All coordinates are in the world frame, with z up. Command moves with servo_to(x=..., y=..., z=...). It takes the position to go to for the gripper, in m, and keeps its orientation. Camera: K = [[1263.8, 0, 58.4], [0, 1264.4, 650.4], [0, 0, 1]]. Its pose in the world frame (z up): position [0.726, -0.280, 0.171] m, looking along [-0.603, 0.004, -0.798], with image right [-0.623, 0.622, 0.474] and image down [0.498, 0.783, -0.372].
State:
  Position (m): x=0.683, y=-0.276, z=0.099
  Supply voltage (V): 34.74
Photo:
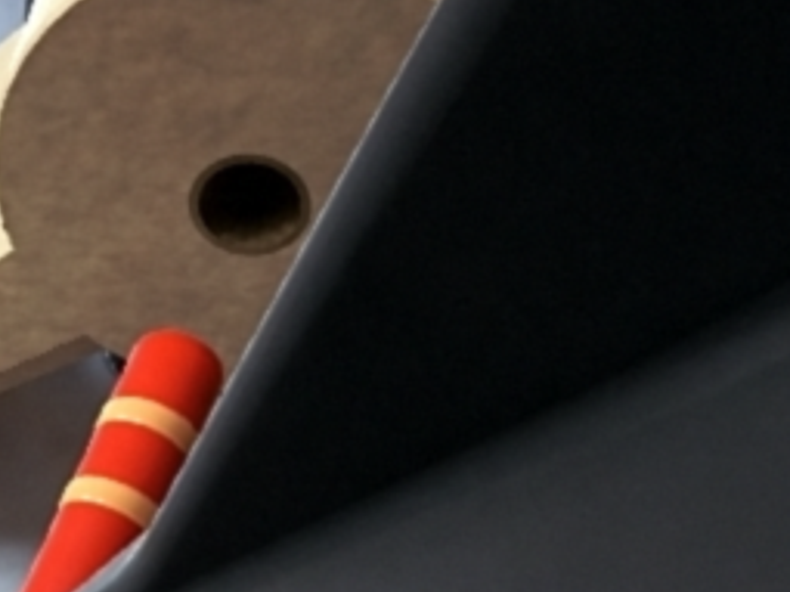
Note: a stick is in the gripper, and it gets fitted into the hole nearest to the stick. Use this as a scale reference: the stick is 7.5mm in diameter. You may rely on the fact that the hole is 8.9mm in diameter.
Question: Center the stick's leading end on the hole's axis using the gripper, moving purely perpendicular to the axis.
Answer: servo_to(x=0.681, y=-0.272, z=0.096)
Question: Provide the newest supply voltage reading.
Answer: 34.74 V
